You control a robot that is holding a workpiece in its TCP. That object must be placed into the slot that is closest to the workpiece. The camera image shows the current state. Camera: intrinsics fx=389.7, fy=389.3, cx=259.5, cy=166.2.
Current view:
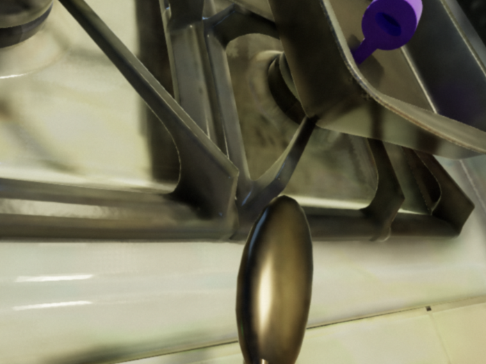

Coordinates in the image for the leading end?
[290, 197]

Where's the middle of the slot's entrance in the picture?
[388, 24]

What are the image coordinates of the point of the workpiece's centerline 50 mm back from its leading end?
[263, 345]

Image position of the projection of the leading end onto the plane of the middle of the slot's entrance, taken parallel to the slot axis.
[387, 23]

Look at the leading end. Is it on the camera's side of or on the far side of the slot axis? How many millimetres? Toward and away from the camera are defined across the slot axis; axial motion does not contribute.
camera's side, 0.1 mm

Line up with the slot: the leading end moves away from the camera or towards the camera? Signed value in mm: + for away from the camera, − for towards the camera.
0.1

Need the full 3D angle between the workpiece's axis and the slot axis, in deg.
12.9°
